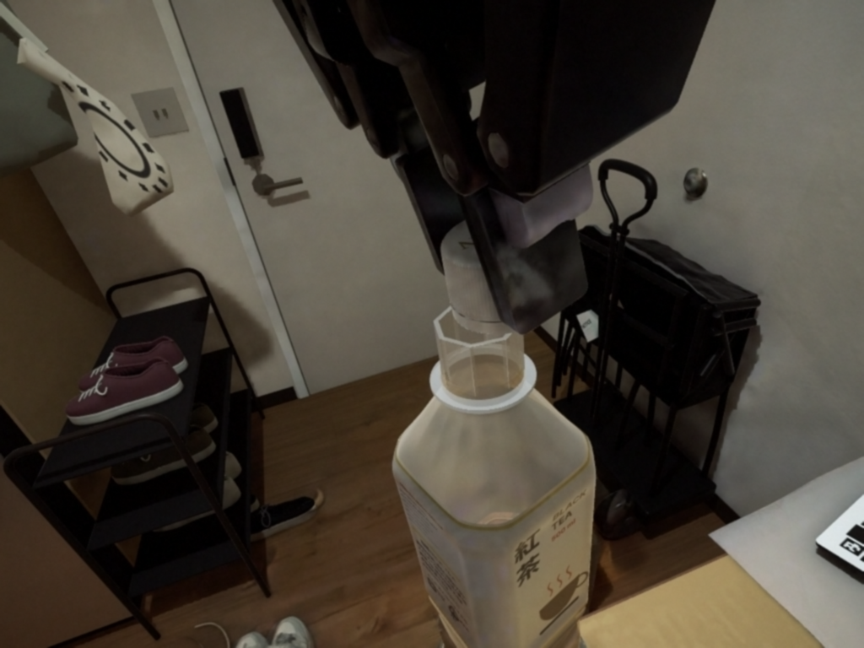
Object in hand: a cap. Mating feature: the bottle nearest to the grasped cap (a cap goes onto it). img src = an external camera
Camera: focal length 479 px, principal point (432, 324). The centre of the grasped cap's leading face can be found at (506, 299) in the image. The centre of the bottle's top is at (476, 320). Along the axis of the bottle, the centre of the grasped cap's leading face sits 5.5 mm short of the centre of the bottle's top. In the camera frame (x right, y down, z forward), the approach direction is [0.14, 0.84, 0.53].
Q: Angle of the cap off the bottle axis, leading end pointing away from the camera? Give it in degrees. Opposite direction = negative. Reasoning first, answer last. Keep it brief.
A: If it were straight, the cap would be seen about 60° from end-on
It's seen about 56° from end-on
Its rear end leans 60 - 56 = 4° closer to the camera, so its leading end points farther from the camera
=> 4

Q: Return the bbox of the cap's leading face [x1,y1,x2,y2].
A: [452, 270, 563, 334]

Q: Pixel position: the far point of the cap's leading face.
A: (502, 271)

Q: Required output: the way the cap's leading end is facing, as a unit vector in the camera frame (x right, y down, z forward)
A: [0.23, 0.78, 0.57]

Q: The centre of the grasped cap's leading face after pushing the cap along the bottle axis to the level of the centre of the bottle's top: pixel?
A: (507, 316)
